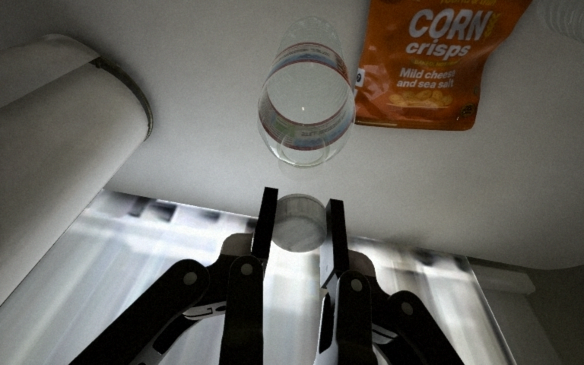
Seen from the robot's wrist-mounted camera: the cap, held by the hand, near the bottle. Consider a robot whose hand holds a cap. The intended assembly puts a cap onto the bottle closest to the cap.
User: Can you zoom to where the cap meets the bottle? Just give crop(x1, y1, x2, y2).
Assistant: crop(200, 100, 380, 280)
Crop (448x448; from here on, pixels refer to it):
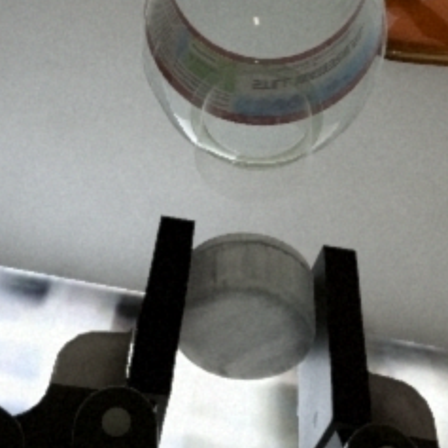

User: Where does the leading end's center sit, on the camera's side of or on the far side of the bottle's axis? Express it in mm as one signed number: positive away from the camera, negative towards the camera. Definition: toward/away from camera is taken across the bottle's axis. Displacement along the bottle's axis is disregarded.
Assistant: 19.4

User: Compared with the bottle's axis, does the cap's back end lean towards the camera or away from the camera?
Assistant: Towards

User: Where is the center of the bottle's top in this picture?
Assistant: (256, 121)

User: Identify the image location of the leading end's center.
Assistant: (245, 284)

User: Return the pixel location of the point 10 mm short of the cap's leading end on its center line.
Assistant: (244, 320)

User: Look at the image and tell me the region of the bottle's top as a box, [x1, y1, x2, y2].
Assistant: [190, 62, 323, 171]

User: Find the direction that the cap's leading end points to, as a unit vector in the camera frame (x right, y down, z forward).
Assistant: [0.05, -0.62, 0.79]

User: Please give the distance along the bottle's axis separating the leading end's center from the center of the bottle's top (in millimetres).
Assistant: 30.6

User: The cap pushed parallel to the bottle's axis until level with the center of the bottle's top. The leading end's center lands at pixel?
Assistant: (252, 185)
